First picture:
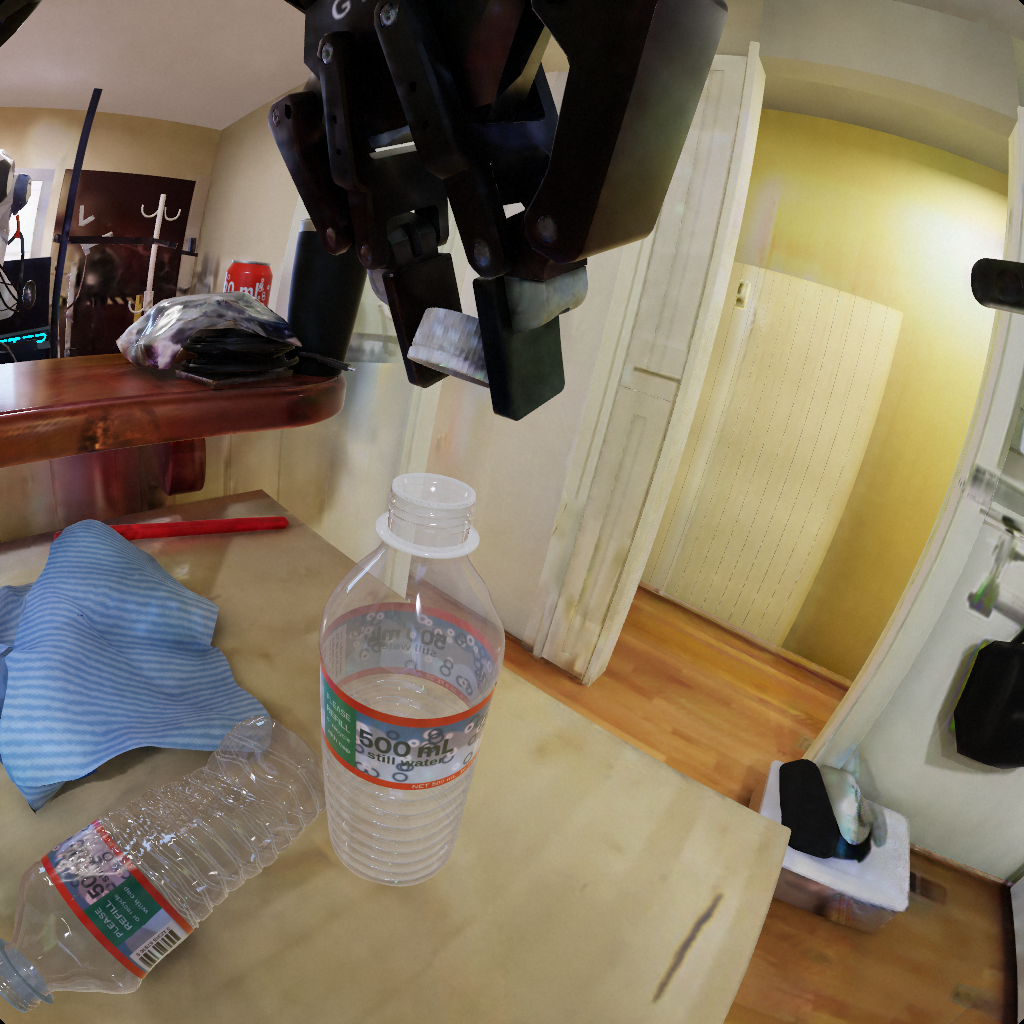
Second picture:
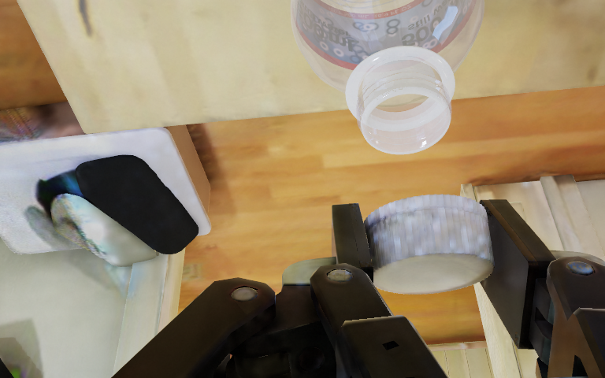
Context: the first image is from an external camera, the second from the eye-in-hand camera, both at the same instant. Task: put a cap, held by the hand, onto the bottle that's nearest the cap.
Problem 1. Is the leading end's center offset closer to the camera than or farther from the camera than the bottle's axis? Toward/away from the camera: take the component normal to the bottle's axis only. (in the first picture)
farther
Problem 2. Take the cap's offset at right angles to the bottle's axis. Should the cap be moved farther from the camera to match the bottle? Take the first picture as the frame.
No
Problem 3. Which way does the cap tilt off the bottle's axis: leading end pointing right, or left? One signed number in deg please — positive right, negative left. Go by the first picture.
-9
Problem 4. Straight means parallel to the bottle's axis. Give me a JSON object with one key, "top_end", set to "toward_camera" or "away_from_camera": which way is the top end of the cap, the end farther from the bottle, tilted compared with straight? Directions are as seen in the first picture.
{"top_end": "away_from_camera"}
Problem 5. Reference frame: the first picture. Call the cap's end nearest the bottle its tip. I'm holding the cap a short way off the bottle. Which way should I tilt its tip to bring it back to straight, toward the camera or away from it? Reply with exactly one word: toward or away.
away
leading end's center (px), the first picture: (457, 375)
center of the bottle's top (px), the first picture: (434, 487)
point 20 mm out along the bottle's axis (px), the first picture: (446, 421)
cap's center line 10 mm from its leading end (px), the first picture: (470, 341)
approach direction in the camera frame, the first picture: [-0.22, 0.91, 0.36]
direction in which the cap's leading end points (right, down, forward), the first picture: [-0.35, 0.92, 0.16]
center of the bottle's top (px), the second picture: (405, 124)
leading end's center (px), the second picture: (423, 220)
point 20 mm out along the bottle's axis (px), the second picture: (414, 177)
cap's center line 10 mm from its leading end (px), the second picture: (428, 258)
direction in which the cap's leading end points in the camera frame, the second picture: [-0.04, -0.89, 0.46]
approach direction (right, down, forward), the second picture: [-0.01, -0.76, 0.66]
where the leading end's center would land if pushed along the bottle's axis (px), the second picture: (407, 127)
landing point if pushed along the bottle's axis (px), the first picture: (436, 486)
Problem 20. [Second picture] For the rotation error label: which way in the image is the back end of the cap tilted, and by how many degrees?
Left, 2°
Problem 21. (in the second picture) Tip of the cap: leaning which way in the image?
Right
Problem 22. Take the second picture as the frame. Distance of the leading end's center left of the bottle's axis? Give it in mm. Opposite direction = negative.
-0.4
